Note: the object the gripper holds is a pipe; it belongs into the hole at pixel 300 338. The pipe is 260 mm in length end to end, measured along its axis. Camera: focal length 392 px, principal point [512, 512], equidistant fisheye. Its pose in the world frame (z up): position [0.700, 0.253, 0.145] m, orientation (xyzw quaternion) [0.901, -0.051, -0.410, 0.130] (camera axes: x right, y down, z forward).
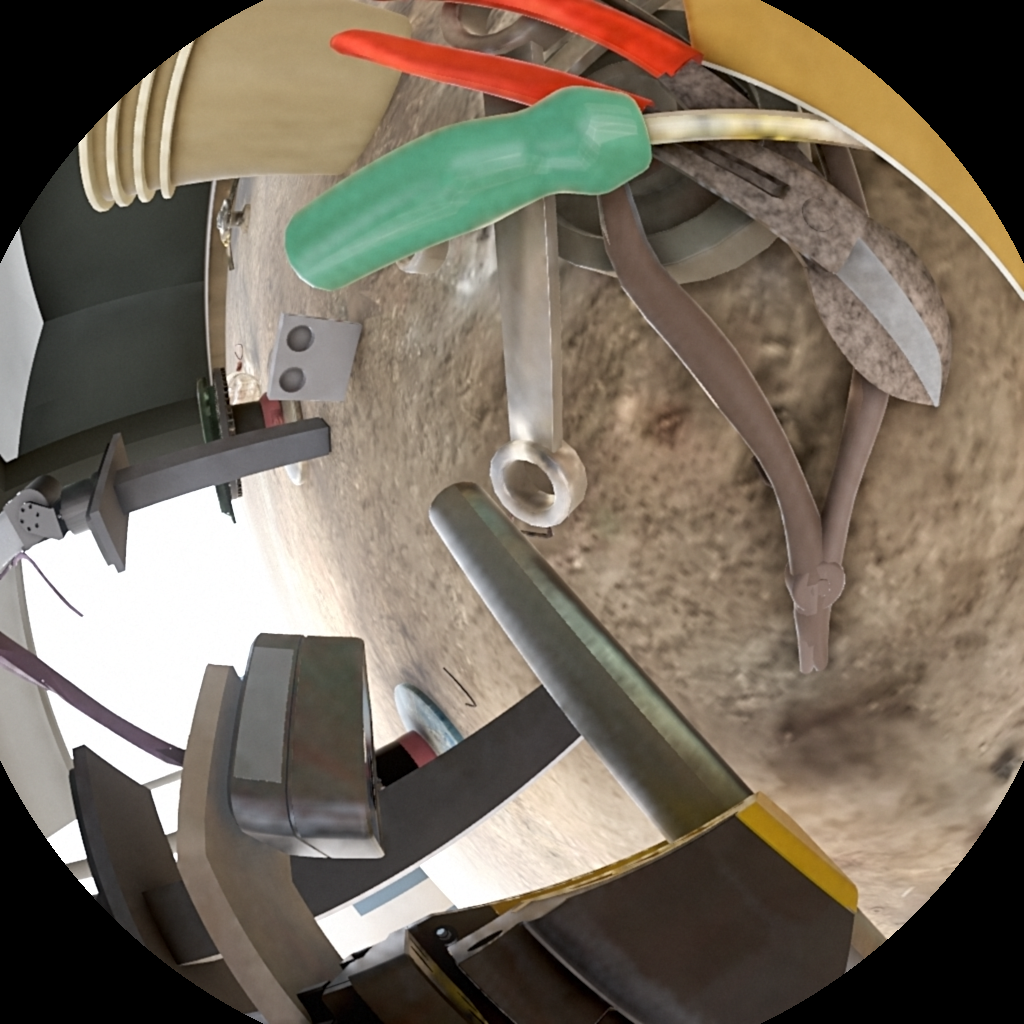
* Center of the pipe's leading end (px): [457, 505]
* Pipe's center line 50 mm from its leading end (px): [519, 585]
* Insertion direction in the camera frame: [-0.66, -0.54, 0.53]
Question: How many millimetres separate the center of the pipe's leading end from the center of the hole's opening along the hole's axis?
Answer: Hard to tell at this size: roughly 262 to 302 mm. A closer look would help.
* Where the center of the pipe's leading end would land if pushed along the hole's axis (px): [297, 355]
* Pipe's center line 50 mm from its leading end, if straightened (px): [539, 578]
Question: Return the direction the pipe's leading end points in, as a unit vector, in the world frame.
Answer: [-0.83, 0.52, -0.19]
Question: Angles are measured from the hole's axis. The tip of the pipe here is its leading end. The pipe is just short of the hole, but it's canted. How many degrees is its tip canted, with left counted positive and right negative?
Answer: -10°
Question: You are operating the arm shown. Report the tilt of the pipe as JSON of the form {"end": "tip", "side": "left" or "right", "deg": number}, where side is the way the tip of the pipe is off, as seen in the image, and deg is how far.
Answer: {"end": "tip", "side": "right", "deg": 10}
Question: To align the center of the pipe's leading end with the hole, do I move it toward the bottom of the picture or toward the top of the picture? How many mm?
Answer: Up, 14.5 mm
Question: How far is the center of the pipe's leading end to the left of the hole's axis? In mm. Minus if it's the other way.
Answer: 7.4
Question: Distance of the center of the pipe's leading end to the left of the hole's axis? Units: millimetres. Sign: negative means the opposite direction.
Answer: 7.4
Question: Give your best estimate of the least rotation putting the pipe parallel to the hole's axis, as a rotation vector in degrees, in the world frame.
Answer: [6, 9, -1]
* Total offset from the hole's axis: 16.3 mm
